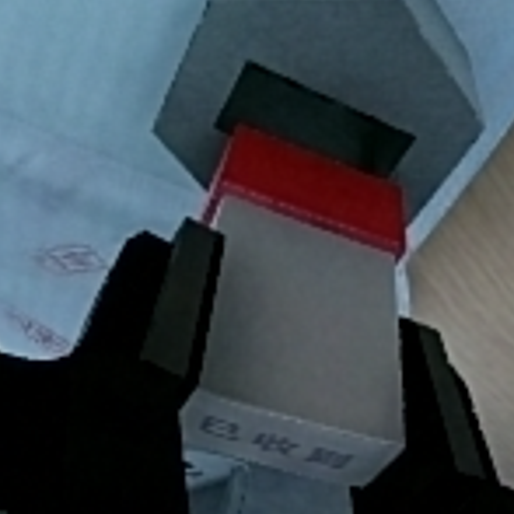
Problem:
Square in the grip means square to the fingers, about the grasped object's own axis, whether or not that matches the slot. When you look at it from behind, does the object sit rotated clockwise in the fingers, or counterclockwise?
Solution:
counterclockwise
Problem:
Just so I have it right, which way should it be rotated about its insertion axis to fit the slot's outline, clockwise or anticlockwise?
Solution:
Clockwise
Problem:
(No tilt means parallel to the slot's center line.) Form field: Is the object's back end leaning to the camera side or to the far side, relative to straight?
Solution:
The back end leans 4.9° to the camera side.
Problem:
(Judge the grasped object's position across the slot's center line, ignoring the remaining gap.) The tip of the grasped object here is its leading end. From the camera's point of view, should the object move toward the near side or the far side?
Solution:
Toward the near side.
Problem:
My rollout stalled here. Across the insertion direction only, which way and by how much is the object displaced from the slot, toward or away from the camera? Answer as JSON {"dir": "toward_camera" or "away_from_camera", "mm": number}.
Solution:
{"dir": "away_from_camera", "mm": 12.3}
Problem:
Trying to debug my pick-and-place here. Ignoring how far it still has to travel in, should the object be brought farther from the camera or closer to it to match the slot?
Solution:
Closer
